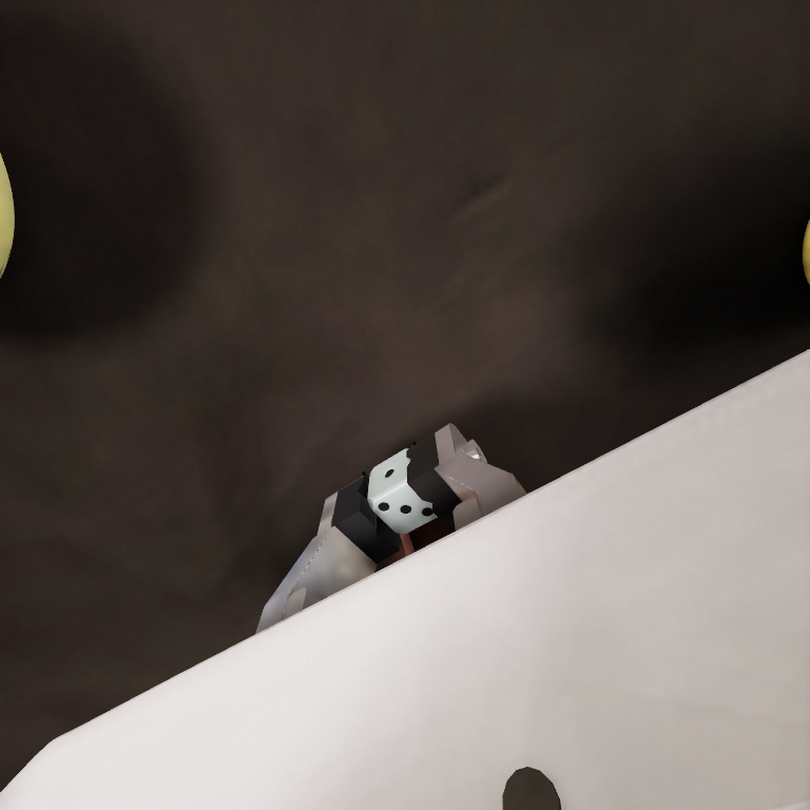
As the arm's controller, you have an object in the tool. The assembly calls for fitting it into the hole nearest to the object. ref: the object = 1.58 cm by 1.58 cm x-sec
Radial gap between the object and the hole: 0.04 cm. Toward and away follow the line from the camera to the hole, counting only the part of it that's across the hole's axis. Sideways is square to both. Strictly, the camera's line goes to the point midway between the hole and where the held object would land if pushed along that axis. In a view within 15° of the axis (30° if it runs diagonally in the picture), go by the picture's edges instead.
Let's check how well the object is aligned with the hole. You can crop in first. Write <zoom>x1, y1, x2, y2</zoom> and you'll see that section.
<zoom>370, 450, 510, 590</zoom>
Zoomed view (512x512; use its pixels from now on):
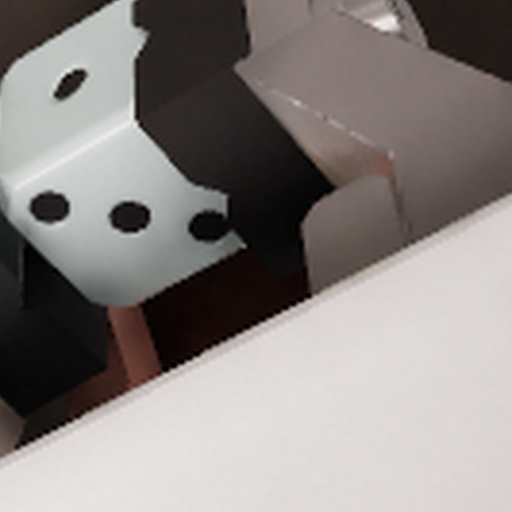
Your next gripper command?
Tilt the object's back end 17° toward the viewer, pivoting on its leading end. Twist it 9° anticlockwise, as seen from its back end. Shift the object 2.6 mm to the left. Then guide it straight in.
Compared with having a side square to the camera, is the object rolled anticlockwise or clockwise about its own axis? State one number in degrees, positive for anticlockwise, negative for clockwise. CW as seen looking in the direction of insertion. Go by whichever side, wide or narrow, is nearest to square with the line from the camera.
-26
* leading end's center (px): (186, 210)
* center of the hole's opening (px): (194, 265)
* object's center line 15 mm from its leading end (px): (74, 88)
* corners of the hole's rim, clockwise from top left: (83, 235), (247, 139), (319, 299), (137, 403)
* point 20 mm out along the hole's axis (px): (79, 144)
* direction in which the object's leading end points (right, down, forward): [0.58, 0.71, 0.39]
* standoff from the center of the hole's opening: 5.8 mm
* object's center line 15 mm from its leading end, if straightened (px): (100, 114)
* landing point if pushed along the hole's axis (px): (216, 243)
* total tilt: 17°
